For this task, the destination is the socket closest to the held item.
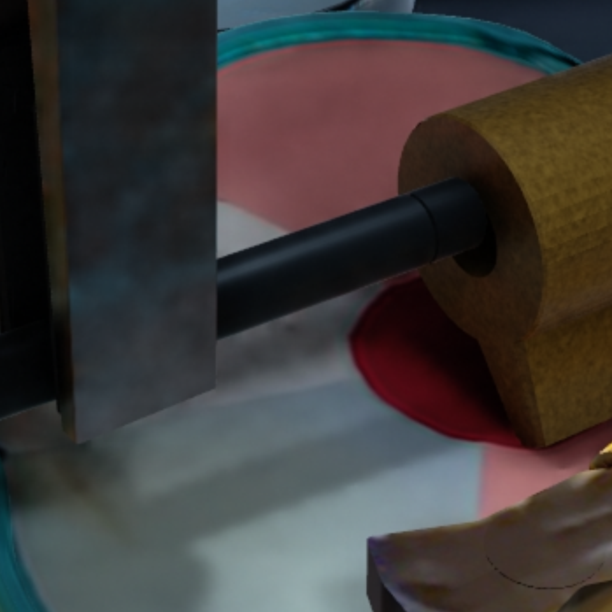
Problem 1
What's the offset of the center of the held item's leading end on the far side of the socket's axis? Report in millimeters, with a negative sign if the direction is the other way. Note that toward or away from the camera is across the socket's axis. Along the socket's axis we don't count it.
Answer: -3

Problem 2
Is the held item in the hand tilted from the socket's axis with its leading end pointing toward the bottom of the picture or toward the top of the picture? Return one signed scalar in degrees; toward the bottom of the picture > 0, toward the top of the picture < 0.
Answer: 1

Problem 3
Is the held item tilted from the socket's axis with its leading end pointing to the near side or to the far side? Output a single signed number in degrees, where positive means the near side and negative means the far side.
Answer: -1

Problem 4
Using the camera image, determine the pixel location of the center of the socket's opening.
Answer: [467, 232]

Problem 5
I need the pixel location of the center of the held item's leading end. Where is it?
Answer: [465, 211]

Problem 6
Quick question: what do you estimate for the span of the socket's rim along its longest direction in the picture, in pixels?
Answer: 95 px

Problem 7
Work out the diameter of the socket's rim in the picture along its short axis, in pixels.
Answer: 50 px

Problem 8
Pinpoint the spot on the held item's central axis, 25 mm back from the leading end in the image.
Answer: [335, 257]

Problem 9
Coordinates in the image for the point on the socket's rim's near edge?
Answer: [491, 223]

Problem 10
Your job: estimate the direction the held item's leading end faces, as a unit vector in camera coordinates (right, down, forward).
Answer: [0.83, -0.29, 0.47]

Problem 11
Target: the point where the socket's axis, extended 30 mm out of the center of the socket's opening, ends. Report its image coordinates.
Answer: [310, 291]

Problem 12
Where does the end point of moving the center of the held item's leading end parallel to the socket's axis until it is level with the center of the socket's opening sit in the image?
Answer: [471, 209]
